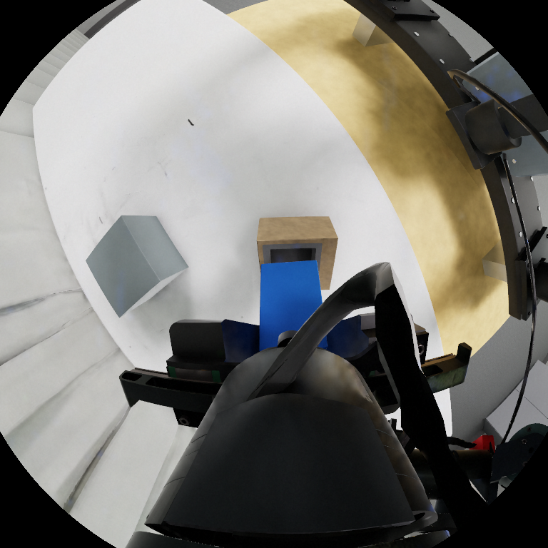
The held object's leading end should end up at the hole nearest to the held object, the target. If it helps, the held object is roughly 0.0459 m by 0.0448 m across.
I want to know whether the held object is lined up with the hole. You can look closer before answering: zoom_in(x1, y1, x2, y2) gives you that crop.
zoom_in(210, 180, 410, 380)
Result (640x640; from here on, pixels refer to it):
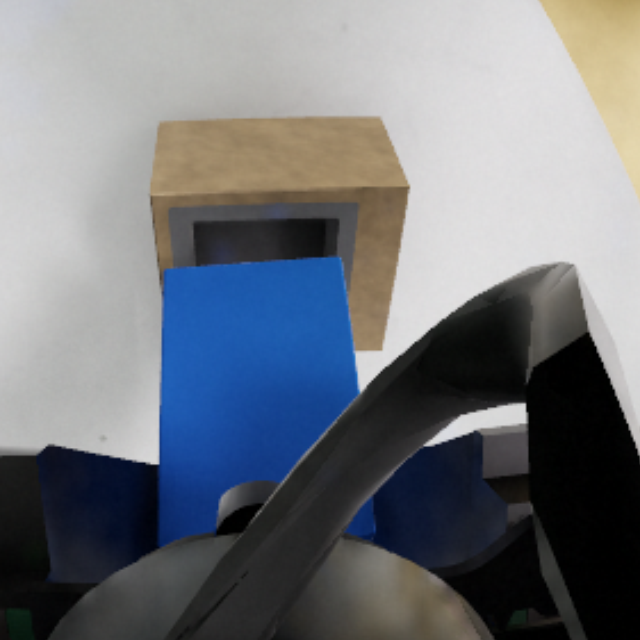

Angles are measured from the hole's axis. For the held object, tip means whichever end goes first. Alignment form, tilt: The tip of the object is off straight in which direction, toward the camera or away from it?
The tip is off straight by 14° toward the camera.

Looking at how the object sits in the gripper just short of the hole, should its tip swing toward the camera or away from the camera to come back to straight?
Its tip should swing 14° away from the camera.

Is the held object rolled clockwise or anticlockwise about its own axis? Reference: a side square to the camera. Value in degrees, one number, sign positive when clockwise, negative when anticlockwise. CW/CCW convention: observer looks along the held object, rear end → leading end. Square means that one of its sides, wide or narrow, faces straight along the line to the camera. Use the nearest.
-1

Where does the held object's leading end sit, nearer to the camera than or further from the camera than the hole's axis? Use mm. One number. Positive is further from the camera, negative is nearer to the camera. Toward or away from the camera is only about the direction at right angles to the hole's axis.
-13.9

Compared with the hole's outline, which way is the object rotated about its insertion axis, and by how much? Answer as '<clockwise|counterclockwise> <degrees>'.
counterclockwise 4
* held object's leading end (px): (256, 310)
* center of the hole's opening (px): (263, 278)
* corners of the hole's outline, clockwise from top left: (187, 222), (339, 217), (329, 328), (196, 332)
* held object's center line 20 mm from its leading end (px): (260, 375)
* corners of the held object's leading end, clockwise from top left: (162, 268), (341, 255), (333, 346), (187, 356)
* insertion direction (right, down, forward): [0.01, -0.68, 0.74]
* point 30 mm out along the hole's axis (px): (269, 346)
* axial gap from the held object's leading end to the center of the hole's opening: 29.3 mm
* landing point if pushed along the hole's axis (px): (252, 245)
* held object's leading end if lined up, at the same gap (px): (268, 345)
